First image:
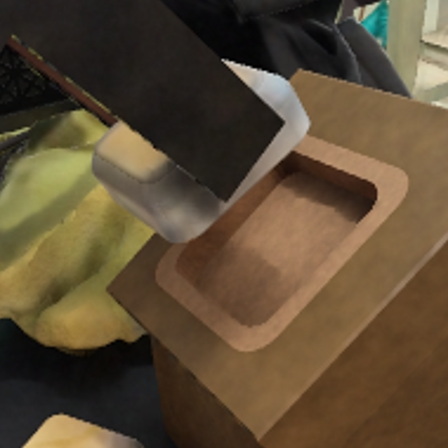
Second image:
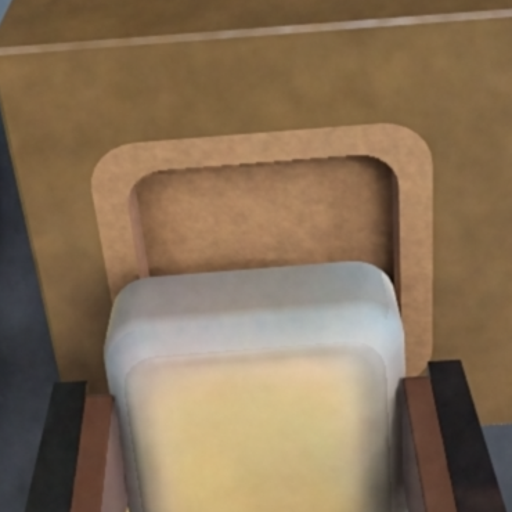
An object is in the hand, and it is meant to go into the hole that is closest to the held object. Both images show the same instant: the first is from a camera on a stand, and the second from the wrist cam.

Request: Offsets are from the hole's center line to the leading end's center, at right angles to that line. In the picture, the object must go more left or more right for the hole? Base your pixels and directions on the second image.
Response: More right

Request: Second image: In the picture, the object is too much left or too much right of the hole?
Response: Too much left

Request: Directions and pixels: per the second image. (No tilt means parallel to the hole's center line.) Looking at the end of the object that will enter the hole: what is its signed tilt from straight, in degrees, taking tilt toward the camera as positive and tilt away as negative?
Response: -6.7°
